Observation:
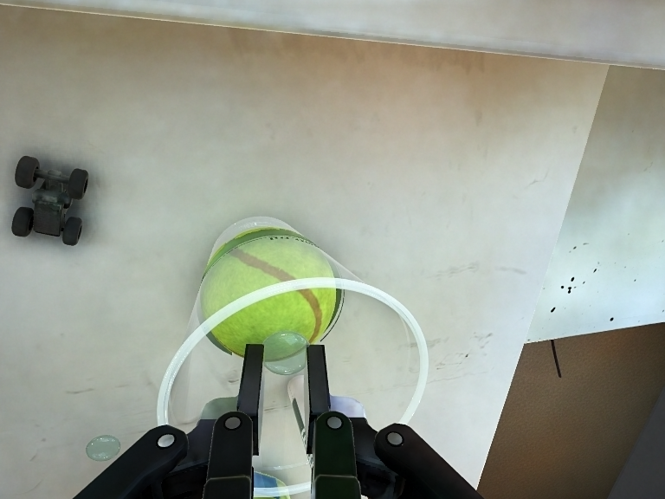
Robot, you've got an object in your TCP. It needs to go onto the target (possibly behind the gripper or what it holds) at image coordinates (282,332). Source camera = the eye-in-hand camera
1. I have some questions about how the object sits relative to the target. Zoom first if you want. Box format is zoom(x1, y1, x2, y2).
zoom(230, 290, 330, 390)
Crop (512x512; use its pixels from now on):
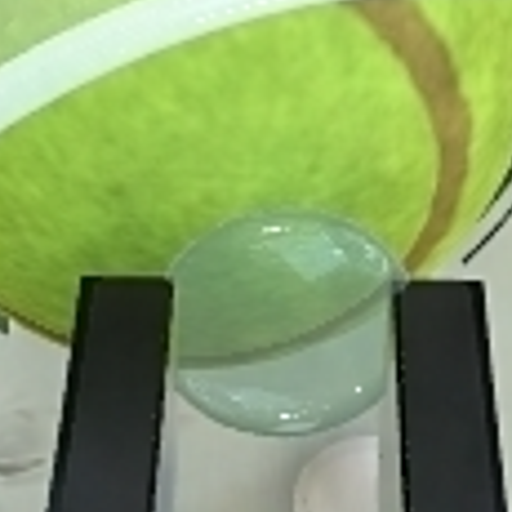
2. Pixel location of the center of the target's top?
[268, 217]
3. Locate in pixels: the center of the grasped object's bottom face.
[286, 299]
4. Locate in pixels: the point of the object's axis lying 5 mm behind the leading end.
[285, 340]
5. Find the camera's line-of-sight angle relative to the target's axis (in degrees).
38 degrees
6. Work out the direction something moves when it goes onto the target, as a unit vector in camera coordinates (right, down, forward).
[-0.29, -0.43, 0.86]
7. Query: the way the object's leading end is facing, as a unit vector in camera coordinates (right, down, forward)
[-0.08, -0.42, 0.90]
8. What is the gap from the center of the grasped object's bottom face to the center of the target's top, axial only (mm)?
8.0 mm
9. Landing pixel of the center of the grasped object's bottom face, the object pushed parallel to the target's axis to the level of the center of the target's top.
[266, 239]
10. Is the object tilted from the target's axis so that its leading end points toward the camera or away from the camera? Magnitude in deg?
away, 4 degrees
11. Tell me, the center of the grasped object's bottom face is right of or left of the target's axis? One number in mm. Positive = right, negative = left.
-0.7
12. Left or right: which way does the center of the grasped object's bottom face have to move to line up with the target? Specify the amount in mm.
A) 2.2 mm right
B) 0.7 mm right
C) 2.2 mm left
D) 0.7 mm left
B
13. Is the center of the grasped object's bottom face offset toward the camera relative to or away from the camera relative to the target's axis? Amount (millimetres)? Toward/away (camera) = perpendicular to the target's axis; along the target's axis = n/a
away, 2.1 mm
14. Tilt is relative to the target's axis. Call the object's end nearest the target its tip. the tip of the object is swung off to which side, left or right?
right
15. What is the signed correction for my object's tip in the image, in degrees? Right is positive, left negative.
-12°
